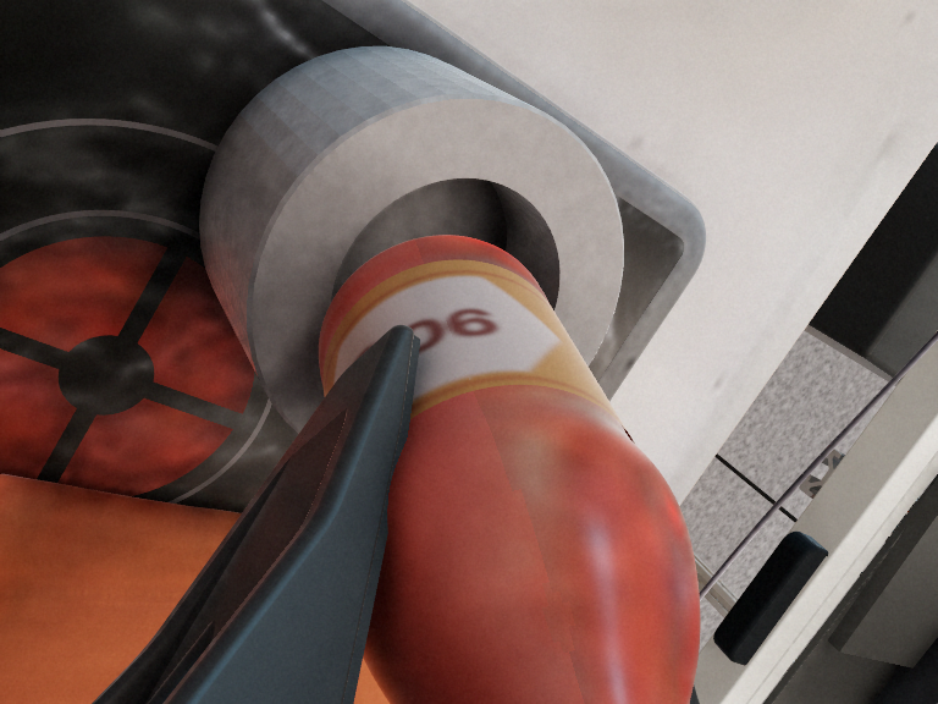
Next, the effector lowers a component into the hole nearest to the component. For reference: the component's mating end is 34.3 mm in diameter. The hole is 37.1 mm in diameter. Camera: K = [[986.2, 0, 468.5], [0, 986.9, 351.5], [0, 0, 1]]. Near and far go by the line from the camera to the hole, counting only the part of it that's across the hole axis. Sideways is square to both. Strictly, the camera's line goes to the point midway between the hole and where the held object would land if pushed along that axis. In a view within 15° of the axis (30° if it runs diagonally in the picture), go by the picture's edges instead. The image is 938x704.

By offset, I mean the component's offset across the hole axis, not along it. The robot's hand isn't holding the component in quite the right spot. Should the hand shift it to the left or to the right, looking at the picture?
It should shift it to the right.
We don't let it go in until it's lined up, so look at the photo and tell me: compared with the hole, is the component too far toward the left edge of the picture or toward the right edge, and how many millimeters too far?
Toward the left edge, 5.7 mm
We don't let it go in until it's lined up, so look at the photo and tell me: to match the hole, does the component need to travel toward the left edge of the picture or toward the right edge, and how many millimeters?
Toward the right edge, 5.7 mm
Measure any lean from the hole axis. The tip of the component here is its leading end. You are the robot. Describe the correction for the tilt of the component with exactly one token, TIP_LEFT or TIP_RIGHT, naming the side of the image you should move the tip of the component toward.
TIP_LEFT
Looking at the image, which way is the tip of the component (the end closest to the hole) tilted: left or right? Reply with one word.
right
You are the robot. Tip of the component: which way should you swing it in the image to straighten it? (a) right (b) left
b
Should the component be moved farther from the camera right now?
No
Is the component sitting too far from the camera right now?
Yes
